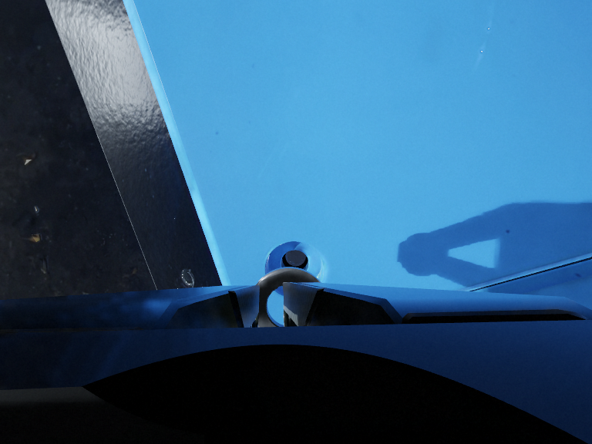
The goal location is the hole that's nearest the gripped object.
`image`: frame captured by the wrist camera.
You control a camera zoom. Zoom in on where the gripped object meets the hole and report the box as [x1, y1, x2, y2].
[180, 180, 400, 400]
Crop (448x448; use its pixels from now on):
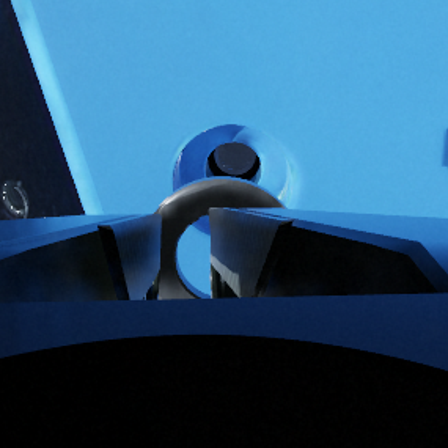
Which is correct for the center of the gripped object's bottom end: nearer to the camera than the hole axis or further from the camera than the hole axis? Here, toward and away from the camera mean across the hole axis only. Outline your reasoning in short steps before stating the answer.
Leading end at (223, 253), hole at (232, 183)
Gap along the axis ≈ 77.1 mm
Pushed straight in, it lands at (232, 149)
Its miss has a component of 33.7 px nearer to the camera
Scale that way ≈ 2.9 px/mm
Offset = 33.7 / 2.9 = 11.6 mm
So: Nearer
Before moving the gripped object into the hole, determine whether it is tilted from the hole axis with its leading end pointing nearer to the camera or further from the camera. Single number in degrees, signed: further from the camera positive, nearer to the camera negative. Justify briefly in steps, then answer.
Leading end at (223, 253)
10 mm back along its center line: (219, 279)
If it were straight, that would be at (220, 279)
The difference has a component of 0.1 px further from the camera
At about 5.6 px/mm, that's 0.1 / 5.6 = 0.0 mm
Its tail end leans asin(0.0 / 10) = 0° that way
So: 0
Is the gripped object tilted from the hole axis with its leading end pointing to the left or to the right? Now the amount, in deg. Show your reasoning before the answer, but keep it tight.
Leading end at (223, 253)
10 mm back along its center line: (219, 279)
If it were straight, that would be at (220, 279)
The difference has a component of 1.1 px to the left
At about 5.94 px/mm, that's 1.1 / 5.94 = 0.2 mm
Its tail end leans asin(0.2 / 10) = 1° that way, so its leading end points to the right
So: Right, 1 degree
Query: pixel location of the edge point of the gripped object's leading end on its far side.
(217, 327)
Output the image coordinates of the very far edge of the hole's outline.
(228, 239)
